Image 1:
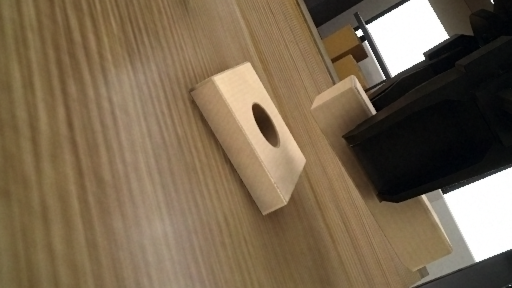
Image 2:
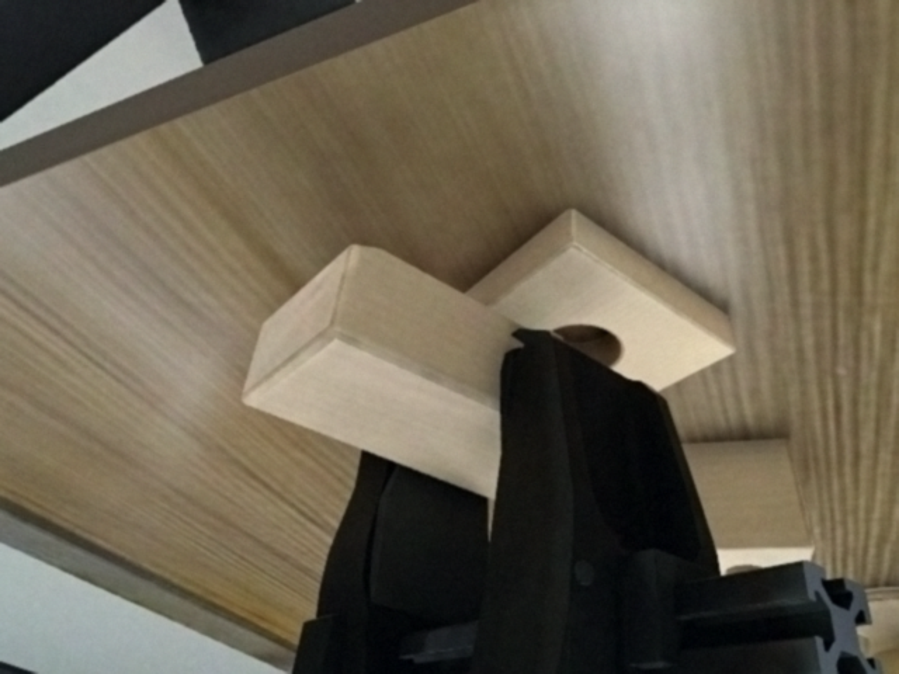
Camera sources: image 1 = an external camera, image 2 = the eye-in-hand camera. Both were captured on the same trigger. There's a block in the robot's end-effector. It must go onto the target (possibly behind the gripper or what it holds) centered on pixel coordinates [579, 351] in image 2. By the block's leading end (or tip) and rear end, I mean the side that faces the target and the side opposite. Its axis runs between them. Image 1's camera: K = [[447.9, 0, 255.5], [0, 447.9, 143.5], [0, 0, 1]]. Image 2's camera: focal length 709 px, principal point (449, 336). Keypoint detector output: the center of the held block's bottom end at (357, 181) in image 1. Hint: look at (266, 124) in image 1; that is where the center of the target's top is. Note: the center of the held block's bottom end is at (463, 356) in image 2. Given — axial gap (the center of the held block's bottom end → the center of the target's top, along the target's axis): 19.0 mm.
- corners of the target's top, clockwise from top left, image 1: (210, 75), (248, 59), (307, 161), (288, 206)
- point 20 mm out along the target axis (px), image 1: (316, 97)
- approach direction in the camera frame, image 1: [-0.83, 0.44, 0.35]
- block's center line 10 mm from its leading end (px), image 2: (457, 409)
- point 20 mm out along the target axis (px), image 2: (581, 435)
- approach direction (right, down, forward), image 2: [0.09, -0.78, 0.61]
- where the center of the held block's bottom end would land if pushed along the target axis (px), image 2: (471, 274)
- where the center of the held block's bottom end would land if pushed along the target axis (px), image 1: (308, 203)

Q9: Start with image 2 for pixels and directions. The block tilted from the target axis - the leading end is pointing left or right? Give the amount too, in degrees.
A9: 1 deg right

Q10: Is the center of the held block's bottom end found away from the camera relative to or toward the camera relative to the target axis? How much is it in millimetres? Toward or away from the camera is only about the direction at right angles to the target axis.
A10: 23 mm toward

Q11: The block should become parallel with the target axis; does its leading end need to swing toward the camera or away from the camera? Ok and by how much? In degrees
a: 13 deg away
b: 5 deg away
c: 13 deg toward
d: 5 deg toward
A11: b

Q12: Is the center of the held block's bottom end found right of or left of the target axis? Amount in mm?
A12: 21 mm left

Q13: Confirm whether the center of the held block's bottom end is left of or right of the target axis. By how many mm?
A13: 21 mm left

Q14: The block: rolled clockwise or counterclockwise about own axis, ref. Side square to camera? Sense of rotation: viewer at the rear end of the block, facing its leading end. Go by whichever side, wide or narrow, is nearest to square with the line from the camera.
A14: clockwise

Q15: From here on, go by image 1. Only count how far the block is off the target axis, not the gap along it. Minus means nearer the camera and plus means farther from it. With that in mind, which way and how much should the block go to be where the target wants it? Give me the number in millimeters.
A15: -3 mm

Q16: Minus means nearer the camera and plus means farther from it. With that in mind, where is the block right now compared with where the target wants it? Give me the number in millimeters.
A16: +3 mm
